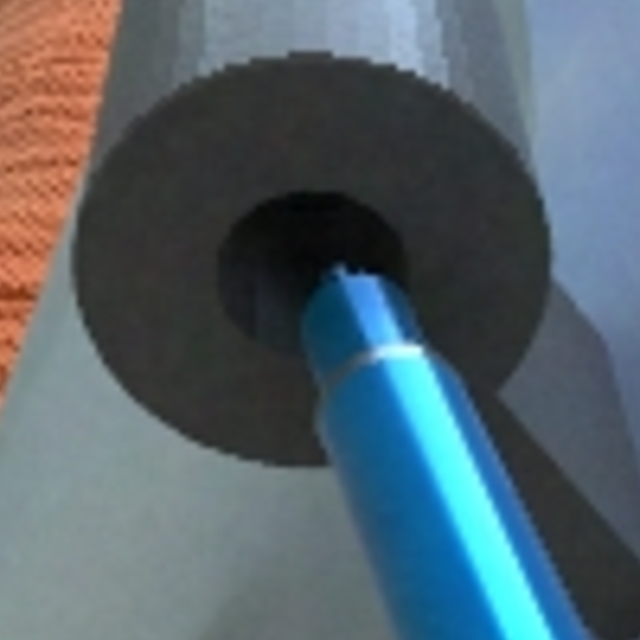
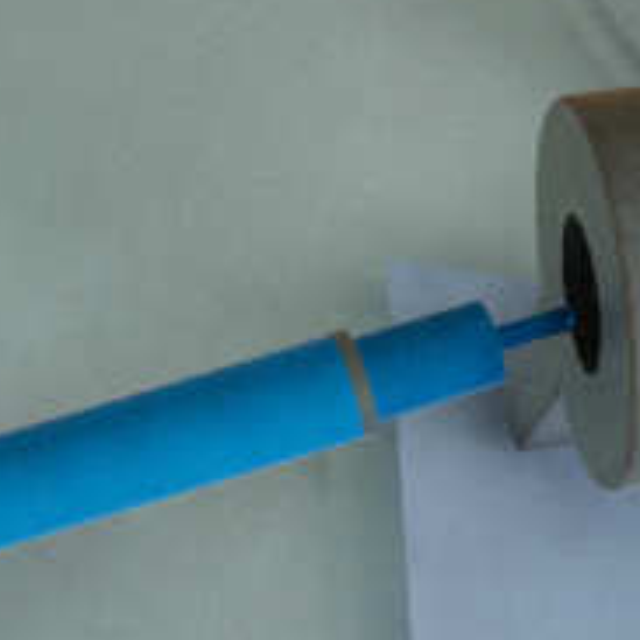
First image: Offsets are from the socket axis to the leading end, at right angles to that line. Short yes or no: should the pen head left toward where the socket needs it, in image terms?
Yes
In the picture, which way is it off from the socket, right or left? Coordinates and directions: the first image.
right
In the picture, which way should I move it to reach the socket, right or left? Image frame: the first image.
left
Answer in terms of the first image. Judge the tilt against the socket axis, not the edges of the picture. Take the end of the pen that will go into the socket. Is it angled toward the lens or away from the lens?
Away from the lens
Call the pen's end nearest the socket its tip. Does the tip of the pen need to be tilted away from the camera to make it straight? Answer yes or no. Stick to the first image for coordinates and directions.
no
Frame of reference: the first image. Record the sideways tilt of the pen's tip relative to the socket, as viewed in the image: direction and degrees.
Left, 9°
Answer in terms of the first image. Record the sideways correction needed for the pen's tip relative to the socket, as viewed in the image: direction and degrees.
Right, 9°
